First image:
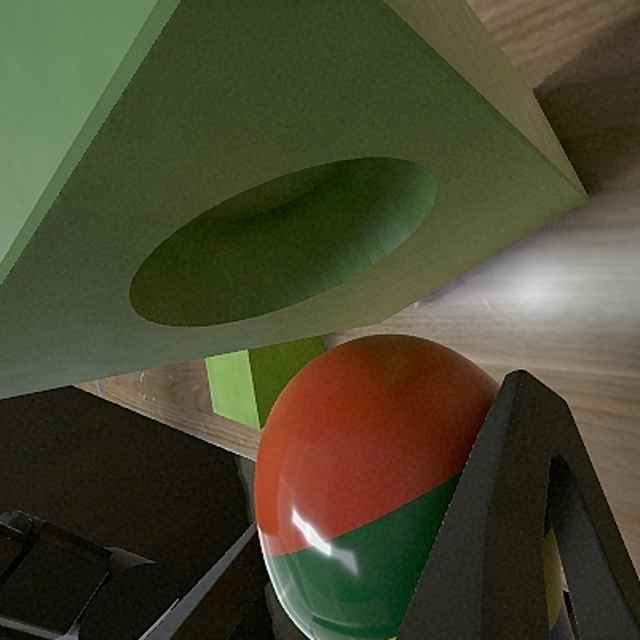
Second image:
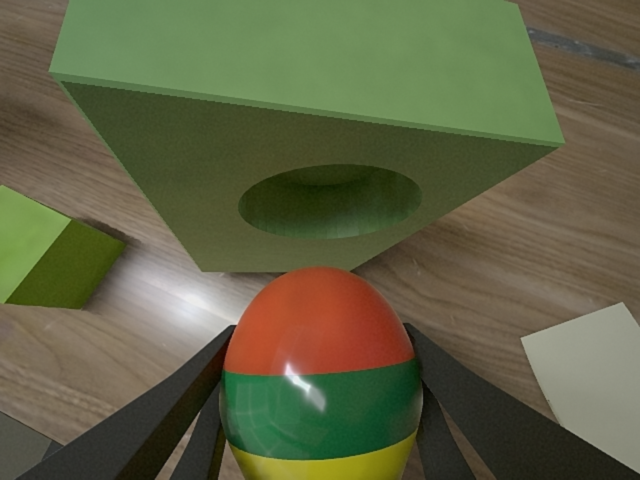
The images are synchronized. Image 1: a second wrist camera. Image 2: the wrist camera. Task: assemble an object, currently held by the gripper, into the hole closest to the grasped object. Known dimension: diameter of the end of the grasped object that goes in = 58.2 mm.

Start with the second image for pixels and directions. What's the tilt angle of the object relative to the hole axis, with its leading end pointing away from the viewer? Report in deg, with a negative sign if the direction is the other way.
-1
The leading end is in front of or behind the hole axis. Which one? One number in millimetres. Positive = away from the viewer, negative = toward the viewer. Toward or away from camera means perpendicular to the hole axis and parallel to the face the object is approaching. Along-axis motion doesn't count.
3.7
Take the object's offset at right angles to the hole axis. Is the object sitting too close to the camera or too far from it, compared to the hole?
Too far
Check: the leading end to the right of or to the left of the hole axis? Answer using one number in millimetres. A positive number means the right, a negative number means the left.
-5.9
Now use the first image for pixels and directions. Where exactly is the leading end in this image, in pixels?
(336,348)
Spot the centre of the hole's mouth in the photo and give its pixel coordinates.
(298,258)
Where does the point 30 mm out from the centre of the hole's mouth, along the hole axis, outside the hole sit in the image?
(359,392)
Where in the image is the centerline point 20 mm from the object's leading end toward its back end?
(376,432)
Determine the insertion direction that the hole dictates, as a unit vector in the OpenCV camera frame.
[-0.43, -0.90, 0.09]
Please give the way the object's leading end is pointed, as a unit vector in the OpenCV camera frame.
[-0.44, -0.89, 0.09]
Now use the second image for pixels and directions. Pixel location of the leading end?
(315,268)
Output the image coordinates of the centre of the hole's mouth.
(329,212)
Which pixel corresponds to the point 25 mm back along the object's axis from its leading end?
(319,343)
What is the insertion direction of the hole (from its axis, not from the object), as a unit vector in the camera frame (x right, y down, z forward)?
[-0.05, -0.96, 0.29]
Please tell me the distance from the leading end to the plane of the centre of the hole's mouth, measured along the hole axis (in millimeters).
19.0 mm
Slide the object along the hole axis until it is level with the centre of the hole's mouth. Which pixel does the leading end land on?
(313,217)
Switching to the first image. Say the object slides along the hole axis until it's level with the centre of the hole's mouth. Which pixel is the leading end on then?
(300,269)
